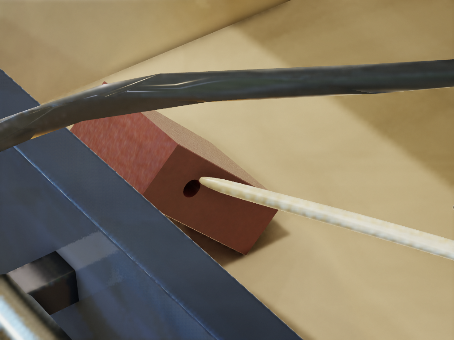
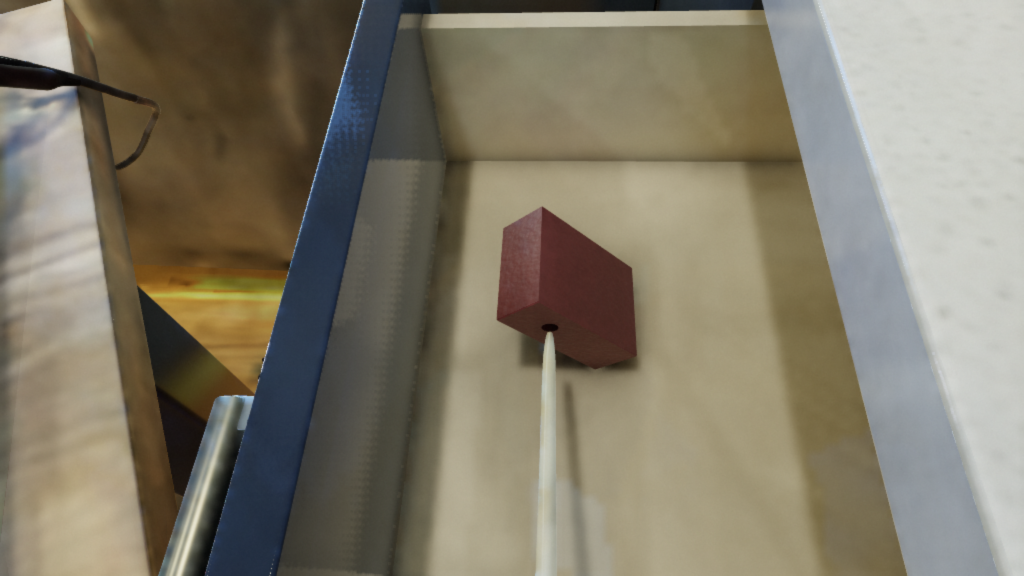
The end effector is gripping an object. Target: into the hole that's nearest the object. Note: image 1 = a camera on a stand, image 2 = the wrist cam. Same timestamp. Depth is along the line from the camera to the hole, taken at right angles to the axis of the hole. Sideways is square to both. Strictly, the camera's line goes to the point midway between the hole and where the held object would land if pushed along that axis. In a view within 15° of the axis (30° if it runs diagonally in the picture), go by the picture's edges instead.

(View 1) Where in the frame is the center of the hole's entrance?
(191, 188)
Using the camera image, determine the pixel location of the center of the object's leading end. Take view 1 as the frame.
(201, 180)
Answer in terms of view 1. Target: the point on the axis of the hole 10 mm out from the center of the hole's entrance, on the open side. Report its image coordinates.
(206, 201)
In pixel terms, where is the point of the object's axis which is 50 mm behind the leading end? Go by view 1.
(272, 200)
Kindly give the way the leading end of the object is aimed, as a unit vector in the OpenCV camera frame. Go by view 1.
[-0.52, -0.14, 0.84]
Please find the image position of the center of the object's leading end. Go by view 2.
(549, 332)
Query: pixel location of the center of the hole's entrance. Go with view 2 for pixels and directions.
(549, 327)
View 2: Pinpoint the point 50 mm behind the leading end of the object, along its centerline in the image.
(548, 417)
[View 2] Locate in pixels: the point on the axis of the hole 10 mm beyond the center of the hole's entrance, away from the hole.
(549, 347)
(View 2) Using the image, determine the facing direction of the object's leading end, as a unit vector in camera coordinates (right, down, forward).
[0.06, -0.59, 0.80]
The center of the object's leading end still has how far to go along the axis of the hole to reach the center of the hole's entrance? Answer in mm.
7.1 mm
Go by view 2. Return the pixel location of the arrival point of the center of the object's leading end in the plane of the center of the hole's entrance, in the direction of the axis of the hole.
(550, 319)
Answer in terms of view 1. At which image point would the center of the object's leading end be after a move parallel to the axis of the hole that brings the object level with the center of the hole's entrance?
(190, 171)
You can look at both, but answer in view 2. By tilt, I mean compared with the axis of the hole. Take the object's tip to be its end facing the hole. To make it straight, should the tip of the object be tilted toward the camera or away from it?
The tip should be tilted 23° toward the camera.
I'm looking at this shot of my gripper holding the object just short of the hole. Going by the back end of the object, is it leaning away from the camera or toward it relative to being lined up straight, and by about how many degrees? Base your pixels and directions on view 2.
Toward the camera, 23°
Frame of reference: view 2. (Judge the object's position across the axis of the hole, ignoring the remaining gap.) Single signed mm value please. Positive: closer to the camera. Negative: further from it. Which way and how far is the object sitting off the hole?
8.5
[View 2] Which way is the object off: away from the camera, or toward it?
toward
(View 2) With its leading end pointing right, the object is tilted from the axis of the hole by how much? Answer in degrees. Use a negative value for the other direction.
0
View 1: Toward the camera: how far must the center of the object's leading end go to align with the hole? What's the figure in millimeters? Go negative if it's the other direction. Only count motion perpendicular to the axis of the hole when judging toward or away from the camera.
-7.0
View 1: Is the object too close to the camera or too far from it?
Too close
